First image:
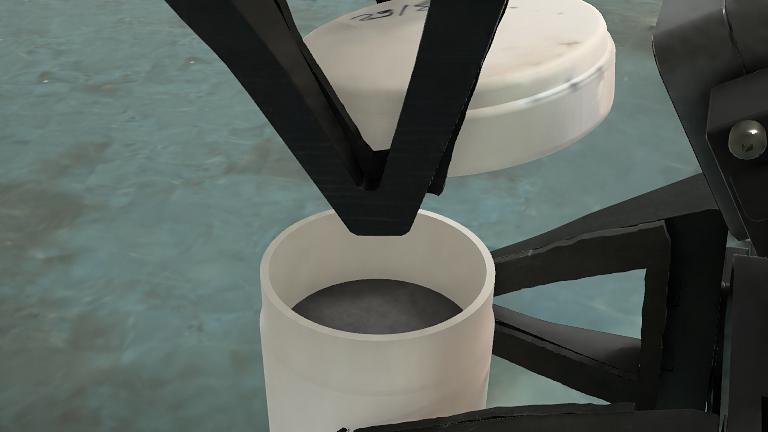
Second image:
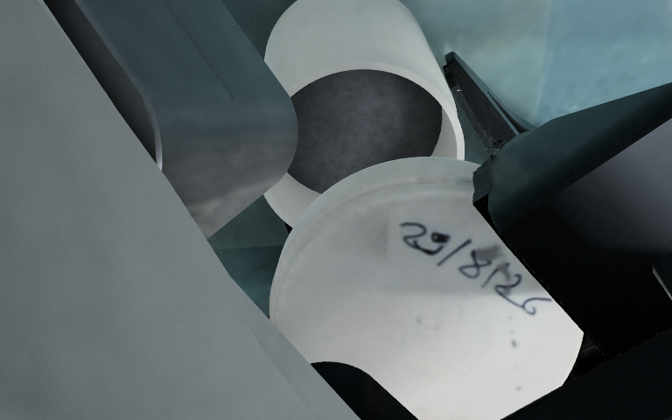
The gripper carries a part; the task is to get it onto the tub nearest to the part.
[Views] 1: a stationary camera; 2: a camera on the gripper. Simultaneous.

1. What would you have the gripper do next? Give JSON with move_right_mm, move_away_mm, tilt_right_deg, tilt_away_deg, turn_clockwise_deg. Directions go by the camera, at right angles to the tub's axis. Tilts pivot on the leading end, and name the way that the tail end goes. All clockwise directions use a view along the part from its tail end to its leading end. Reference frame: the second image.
{"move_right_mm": -8.6, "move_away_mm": -12.0, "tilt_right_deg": 4, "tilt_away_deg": 8, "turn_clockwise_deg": 0}
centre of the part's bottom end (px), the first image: [452, 107]
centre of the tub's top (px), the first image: [377, 264]
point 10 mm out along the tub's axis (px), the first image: [378, 226]
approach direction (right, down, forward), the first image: [-0.01, 0.85, 0.53]
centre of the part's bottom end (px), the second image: [422, 291]
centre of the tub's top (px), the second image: [360, 161]
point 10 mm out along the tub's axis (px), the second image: [363, 181]
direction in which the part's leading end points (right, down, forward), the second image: [0.06, -0.43, 0.90]
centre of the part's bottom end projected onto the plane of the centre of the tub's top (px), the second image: [400, 194]
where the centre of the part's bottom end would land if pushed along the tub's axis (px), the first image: [442, 270]
